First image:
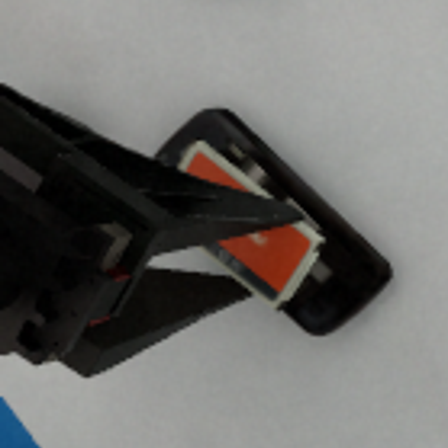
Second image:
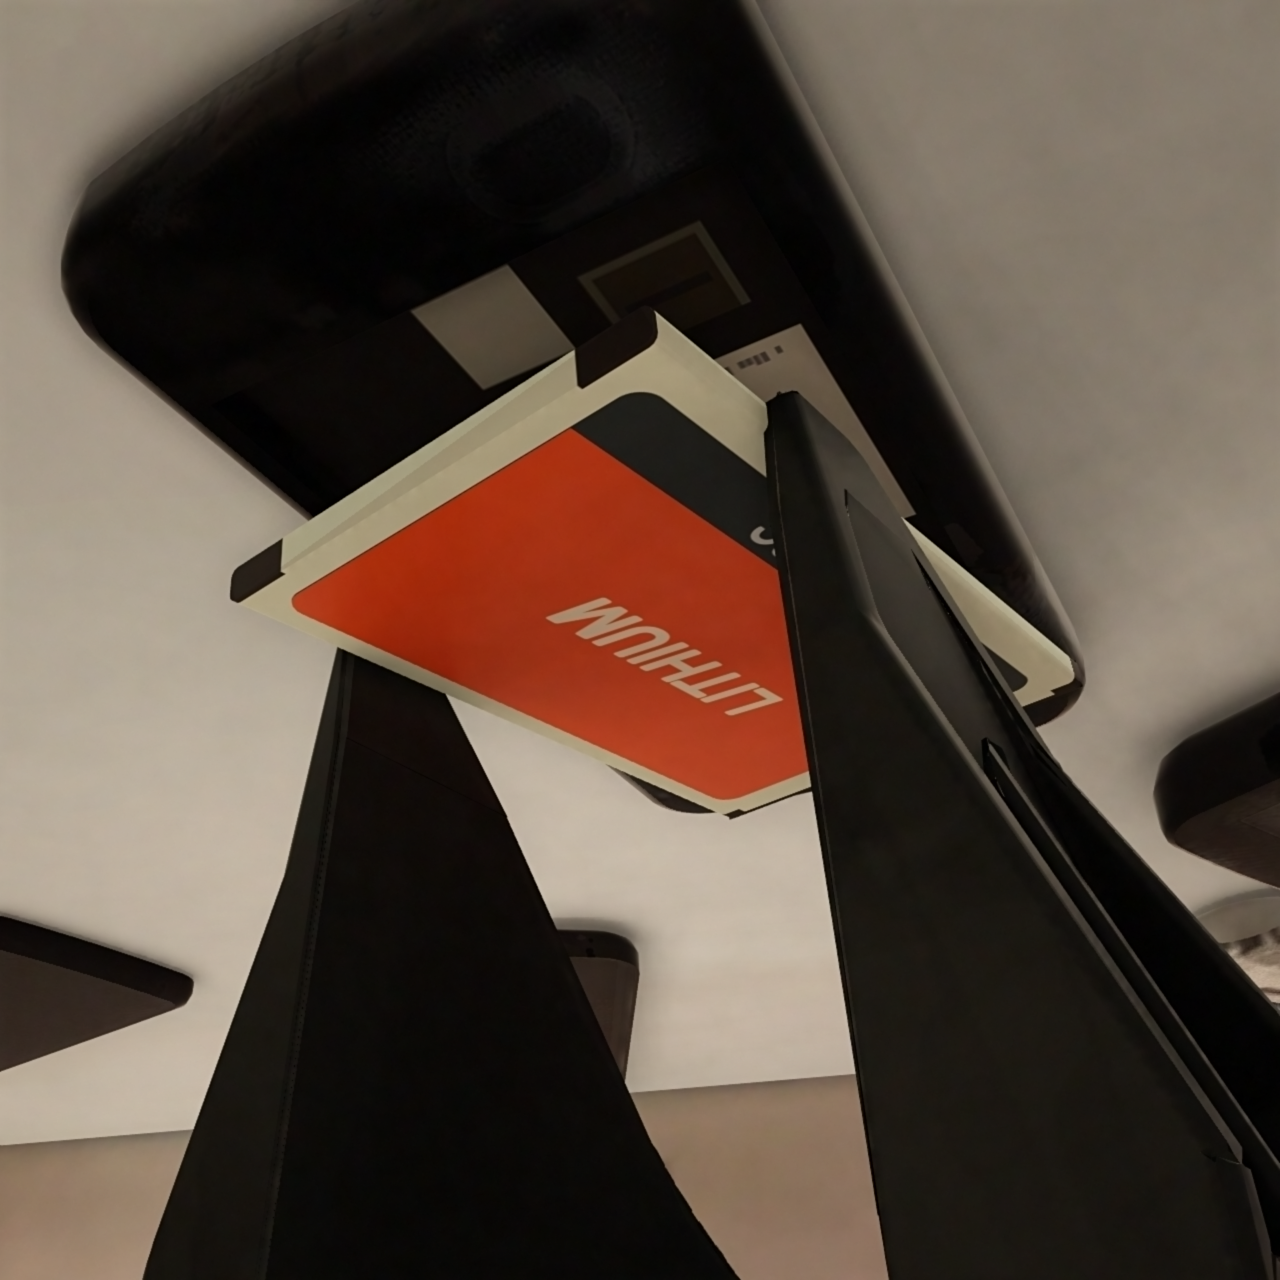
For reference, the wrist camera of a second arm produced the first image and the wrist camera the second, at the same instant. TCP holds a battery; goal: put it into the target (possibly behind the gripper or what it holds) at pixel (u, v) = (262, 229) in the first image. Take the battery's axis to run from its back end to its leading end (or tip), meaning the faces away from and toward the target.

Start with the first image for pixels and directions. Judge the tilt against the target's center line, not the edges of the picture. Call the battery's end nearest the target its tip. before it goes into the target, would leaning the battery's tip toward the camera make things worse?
yes
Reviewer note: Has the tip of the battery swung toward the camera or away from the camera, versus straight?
The tip has swung 3° toward the camera.
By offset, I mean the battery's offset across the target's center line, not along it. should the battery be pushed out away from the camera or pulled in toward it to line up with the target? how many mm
pulled in toward the camera, 2.7 mm
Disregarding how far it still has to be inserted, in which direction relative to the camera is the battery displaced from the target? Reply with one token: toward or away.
away
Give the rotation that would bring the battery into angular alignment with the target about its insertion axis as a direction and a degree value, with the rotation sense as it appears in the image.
clockwise 10 deg
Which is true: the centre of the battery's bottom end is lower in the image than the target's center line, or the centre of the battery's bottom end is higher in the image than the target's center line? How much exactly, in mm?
4.8 mm higher
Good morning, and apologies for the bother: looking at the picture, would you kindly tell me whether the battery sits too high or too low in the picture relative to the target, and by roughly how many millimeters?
Too high, by 4.8 mm
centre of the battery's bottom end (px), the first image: (242, 225)
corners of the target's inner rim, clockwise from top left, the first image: (229, 138), (354, 257), (293, 315), (169, 200)
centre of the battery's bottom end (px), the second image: (699, 619)
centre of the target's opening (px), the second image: (671, 548)
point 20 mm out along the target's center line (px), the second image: (679, 696)
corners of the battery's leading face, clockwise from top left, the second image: (231, 570), (649, 300), (1076, 659), (726, 795)
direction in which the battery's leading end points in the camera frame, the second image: [-0.08, -0.86, 0.50]
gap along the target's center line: 6.9 mm
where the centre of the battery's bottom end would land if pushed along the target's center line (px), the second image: (696, 571)
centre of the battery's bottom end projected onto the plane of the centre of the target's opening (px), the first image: (254, 222)
